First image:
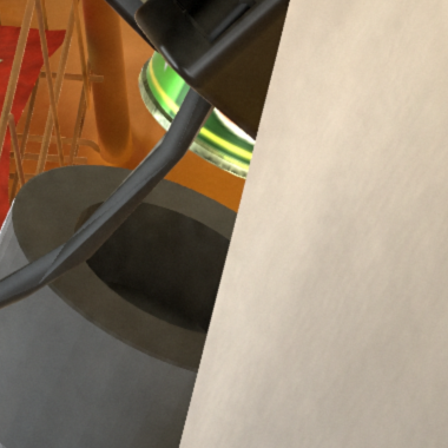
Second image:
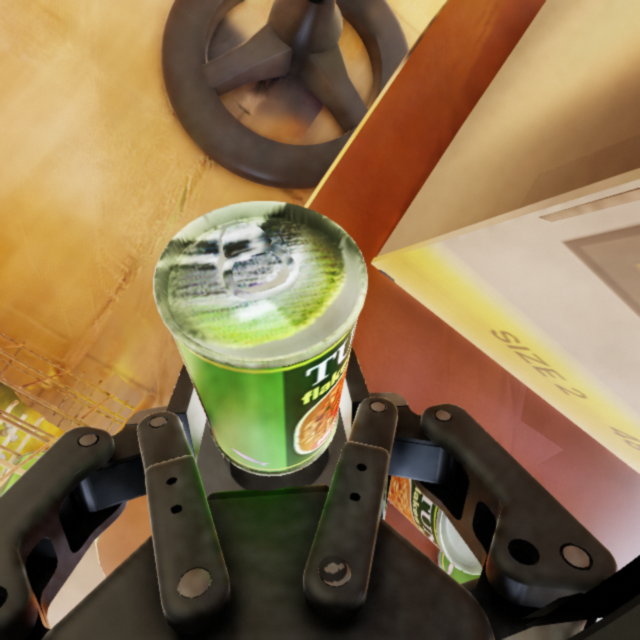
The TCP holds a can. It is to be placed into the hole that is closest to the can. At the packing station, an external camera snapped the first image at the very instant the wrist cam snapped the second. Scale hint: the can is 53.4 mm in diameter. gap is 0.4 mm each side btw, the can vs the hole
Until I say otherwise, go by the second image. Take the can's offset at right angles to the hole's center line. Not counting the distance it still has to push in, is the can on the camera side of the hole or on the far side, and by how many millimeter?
On the camera side, 2.7 mm.
